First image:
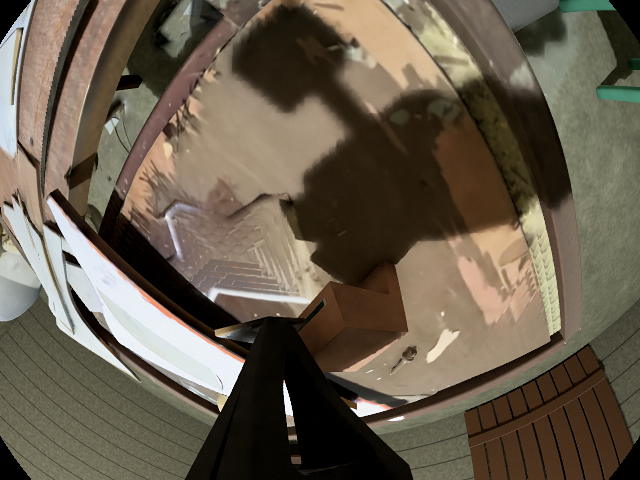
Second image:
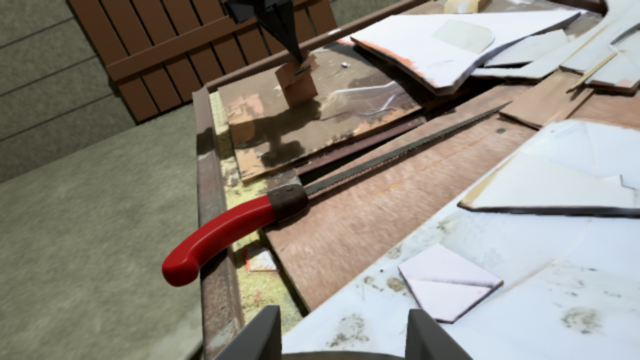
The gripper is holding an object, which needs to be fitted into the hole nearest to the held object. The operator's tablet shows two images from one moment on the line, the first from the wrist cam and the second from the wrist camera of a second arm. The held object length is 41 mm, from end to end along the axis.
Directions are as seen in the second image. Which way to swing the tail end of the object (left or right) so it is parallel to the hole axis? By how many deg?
Right, 4.3 deg
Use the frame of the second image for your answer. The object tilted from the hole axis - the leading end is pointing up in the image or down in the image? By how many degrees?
Down, 10.5 deg
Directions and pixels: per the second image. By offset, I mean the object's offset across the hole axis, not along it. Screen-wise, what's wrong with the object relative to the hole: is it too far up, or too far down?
It's too far up on the screen.
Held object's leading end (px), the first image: [299, 329]
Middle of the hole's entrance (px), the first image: [308, 318]
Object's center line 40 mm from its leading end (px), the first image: [217, 334]
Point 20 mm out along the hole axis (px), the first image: [270, 312]
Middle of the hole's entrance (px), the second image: [302, 70]
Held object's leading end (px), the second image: [305, 65]
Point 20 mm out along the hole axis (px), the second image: [306, 67]
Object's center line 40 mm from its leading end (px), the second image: [312, 53]
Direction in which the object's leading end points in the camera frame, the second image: [-0.22, 0.18, 0.96]
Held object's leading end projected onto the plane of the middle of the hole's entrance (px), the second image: [305, 66]
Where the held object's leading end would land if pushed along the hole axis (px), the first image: [303, 330]
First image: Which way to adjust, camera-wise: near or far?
Near.
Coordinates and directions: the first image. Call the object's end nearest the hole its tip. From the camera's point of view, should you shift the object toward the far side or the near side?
The near side
